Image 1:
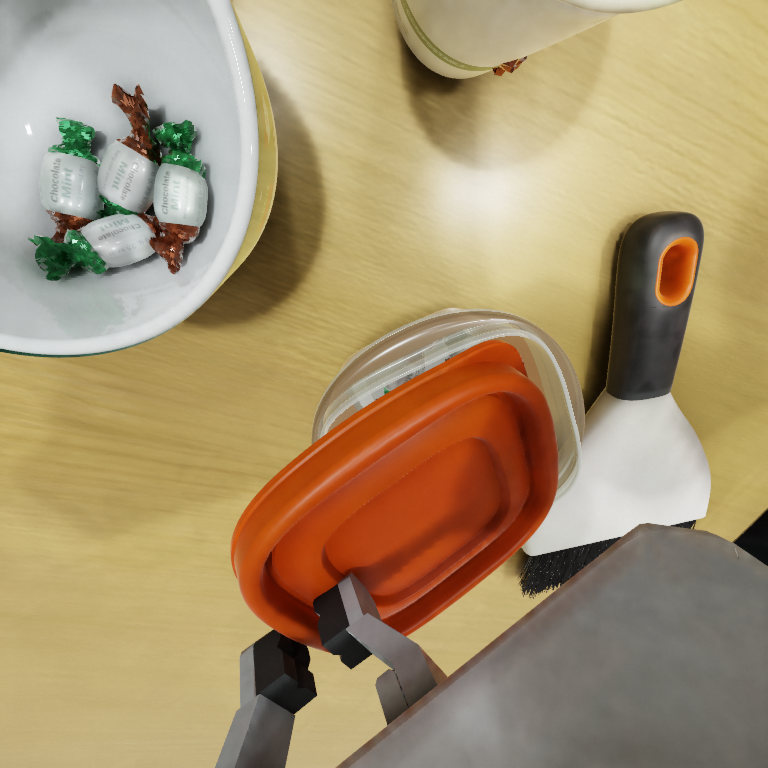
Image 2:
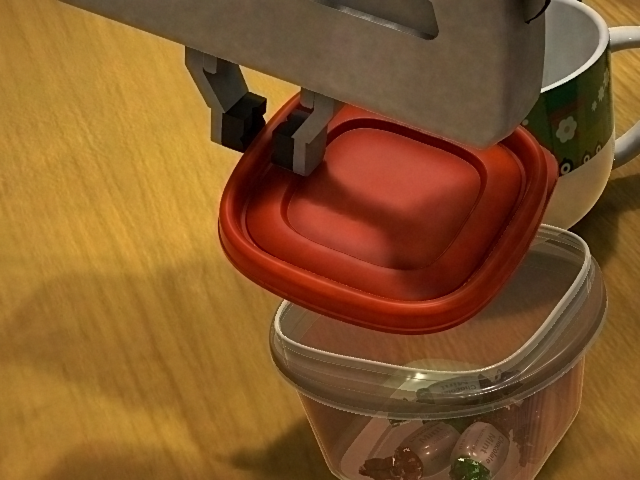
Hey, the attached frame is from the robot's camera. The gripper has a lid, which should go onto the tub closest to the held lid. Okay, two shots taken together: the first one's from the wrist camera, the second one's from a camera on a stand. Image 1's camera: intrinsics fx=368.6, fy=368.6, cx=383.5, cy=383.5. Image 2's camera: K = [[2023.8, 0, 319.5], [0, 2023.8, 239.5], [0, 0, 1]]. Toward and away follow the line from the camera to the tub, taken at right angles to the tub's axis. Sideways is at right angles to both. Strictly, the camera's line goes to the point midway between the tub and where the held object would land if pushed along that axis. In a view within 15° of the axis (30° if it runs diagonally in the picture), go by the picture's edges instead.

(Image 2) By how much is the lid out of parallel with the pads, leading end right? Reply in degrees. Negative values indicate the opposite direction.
-0.3
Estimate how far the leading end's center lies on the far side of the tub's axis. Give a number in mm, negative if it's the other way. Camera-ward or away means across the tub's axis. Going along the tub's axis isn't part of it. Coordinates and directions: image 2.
21.5
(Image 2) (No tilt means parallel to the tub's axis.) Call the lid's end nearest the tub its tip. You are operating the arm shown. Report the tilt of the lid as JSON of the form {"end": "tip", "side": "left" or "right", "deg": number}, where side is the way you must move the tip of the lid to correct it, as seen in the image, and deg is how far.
{"end": "tip", "side": "right", "deg": 6.2}
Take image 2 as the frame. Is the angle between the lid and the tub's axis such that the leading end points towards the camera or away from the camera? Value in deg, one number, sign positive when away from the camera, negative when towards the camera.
18.1
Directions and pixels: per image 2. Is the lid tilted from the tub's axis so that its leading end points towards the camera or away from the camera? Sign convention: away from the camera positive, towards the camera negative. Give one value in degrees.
18.1
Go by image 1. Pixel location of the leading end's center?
[419, 507]
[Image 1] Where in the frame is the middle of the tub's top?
[461, 463]
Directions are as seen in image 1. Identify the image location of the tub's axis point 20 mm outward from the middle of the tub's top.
[477, 496]
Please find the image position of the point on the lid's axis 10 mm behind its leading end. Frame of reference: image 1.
[434, 528]
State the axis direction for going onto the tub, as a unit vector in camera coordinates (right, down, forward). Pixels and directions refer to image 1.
[-0.13, -0.45, 0.88]
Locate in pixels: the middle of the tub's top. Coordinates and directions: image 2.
[432, 285]
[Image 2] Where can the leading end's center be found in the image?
[391, 204]
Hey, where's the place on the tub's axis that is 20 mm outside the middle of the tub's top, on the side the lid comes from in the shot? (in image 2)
[425, 240]
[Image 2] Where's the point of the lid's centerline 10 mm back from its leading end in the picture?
[391, 186]
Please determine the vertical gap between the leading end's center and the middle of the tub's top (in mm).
24.8
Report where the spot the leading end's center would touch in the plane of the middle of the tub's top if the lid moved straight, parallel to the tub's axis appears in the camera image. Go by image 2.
[400, 260]
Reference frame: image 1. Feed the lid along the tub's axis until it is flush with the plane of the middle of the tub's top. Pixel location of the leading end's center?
[407, 463]
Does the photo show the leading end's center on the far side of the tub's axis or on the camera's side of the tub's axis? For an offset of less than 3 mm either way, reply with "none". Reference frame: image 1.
Camera's side
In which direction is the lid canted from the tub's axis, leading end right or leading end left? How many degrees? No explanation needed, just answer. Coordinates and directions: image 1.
15.8° left
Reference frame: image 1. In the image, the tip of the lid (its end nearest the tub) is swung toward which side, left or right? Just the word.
left
